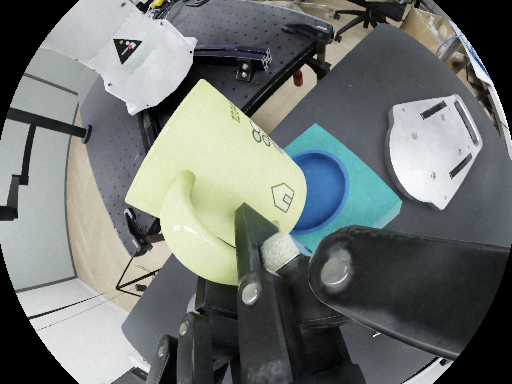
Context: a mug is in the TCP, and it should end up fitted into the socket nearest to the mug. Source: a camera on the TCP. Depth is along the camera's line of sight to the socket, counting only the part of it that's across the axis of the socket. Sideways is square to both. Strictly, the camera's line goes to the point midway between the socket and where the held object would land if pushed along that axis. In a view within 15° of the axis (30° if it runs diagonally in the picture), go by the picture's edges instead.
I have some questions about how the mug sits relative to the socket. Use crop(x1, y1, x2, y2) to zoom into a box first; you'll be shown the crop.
crop(100, 74, 410, 384)
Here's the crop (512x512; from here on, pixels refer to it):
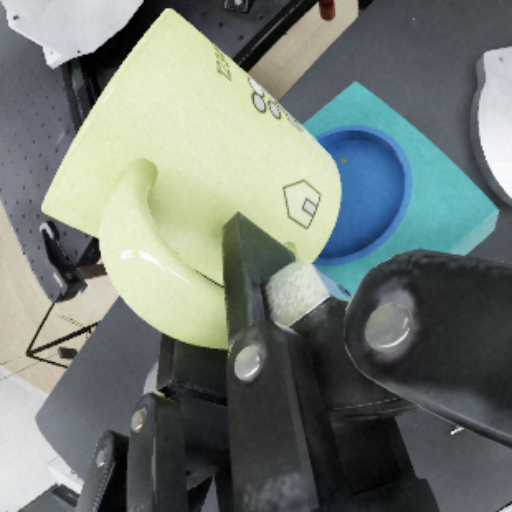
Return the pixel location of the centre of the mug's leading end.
(269, 213)
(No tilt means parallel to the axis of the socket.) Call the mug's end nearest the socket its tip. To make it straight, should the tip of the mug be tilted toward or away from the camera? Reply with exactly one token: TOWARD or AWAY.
AWAY
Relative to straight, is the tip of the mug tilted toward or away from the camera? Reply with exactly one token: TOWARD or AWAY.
TOWARD
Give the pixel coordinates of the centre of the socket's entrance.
(335, 188)
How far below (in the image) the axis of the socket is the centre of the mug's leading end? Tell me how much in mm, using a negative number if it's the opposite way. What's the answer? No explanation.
34
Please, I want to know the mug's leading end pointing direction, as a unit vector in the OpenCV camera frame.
[0.68, 0.45, 0.58]
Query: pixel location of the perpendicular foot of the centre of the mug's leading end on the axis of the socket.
(306, 157)
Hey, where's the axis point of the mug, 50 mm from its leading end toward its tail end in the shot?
(190, 163)
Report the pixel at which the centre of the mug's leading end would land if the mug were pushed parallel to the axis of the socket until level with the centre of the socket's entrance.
(304, 236)
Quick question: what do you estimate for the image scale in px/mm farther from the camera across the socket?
1.3
